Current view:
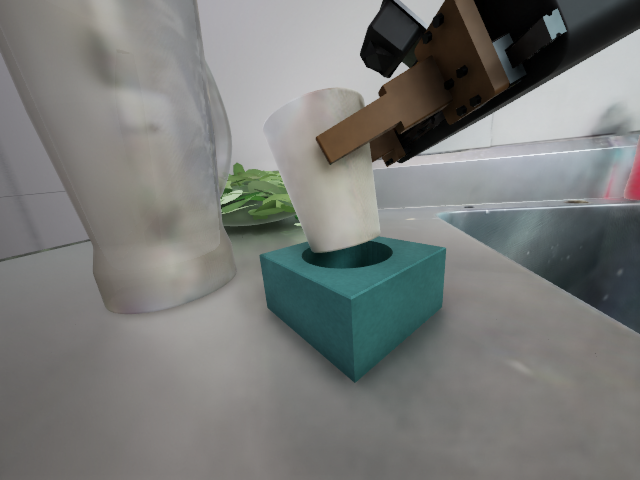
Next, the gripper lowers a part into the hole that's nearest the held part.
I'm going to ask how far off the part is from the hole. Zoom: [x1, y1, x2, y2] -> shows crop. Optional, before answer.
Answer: [240, 90, 470, 320]
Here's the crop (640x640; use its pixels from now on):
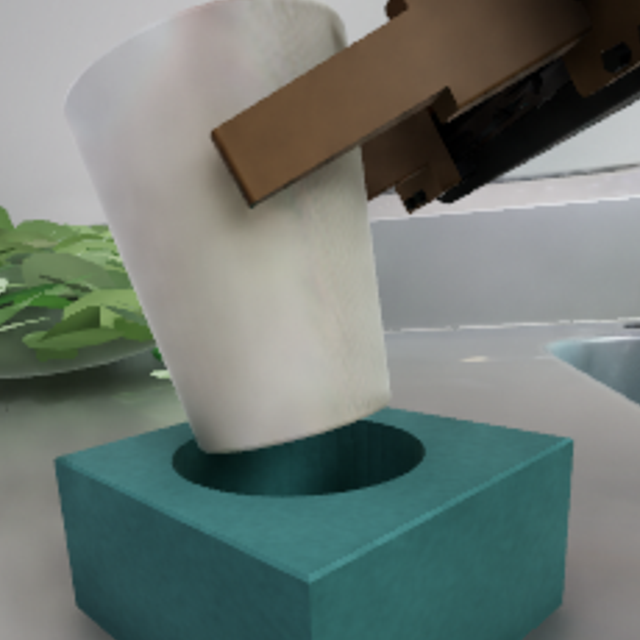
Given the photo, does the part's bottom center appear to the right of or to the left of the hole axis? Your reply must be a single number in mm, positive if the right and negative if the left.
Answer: 0
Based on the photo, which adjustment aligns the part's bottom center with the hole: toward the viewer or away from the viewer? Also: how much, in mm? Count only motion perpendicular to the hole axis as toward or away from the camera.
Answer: 0 mm
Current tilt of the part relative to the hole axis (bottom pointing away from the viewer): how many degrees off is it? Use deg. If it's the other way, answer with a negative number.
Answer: -7
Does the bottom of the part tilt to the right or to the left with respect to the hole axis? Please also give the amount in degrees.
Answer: 12° right
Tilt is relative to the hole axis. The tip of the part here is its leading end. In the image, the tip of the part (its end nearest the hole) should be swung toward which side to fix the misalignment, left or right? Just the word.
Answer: left
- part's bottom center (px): (294, 424)
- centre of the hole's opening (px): (295, 449)
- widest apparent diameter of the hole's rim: 253 px
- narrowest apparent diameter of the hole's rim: 79 px
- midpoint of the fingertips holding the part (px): (225, 213)
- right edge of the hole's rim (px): (422, 443)
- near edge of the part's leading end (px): (291, 442)
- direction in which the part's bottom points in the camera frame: [0.27, 0.96, 0.10]
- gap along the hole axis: 6 mm
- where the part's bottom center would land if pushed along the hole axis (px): (295, 449)
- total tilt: 14°
